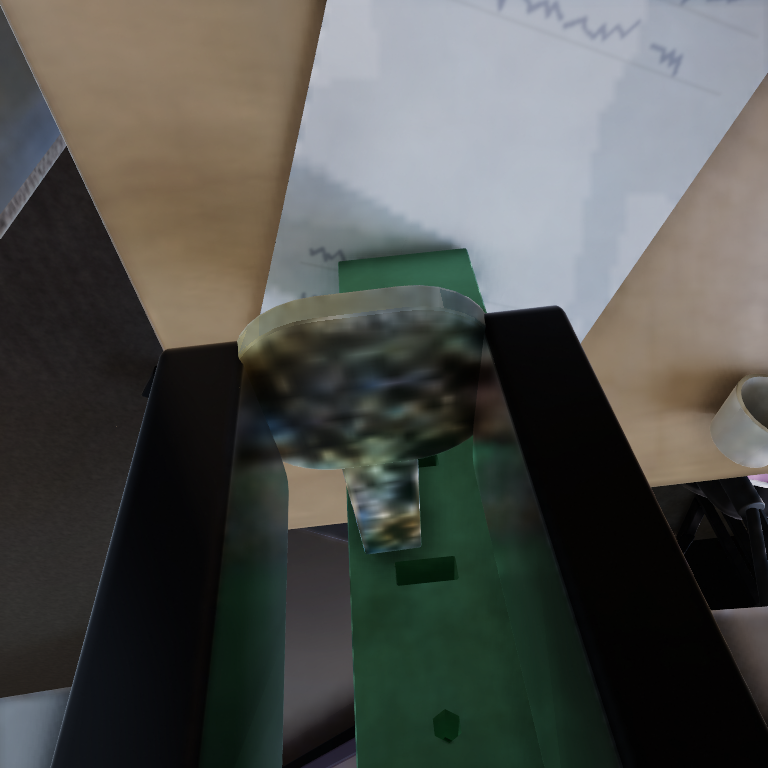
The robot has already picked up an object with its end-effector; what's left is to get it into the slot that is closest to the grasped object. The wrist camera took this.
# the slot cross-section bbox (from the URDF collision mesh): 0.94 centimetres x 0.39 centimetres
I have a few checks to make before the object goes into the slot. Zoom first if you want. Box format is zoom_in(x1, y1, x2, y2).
zoom_in(250, 350, 530, 630)
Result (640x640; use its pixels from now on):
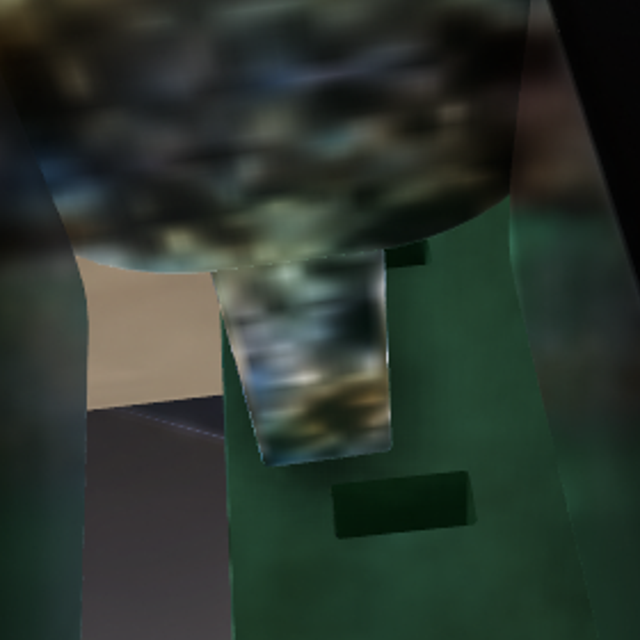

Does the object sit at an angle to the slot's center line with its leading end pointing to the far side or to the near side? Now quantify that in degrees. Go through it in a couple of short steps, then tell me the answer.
If it were straight, the object would be seen about 30° from end-on
It's seen about 20° from end-on
Its back end leans 30 - 20 = 10° to the near side, so its leading end points to the far side
Final answer: far side, 10°

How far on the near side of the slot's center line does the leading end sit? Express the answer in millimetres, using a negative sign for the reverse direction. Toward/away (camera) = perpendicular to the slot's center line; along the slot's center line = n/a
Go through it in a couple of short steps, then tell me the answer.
Leading end at (325, 437), slot at (402, 504)
Gap along the axis ≈ 3.8 mm
Pushed straight in, it lands at (328, 465)
Its miss has a component of 44.4 px to the far side
Scale that way ≈ 13.69 px/mm
Offset = 44.4 / 13.69 = 3.2 mm
Final answer: -3.2

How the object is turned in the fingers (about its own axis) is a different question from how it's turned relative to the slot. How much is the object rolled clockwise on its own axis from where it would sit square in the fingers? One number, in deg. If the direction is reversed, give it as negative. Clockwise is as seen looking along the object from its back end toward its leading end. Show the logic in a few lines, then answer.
Across its leading end, its midline runs from (261, 445) to (389, 428)
Square in the fingers, that would run from (261, 444) to (389, 429)
So it's rolled about 1° counterclockwise
Final answer: -1

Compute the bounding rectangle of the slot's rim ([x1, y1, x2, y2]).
[329, 470, 478, 539]

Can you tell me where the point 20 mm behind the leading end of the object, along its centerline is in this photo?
(307, 309)

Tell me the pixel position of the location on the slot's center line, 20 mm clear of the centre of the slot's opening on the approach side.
(393, 331)
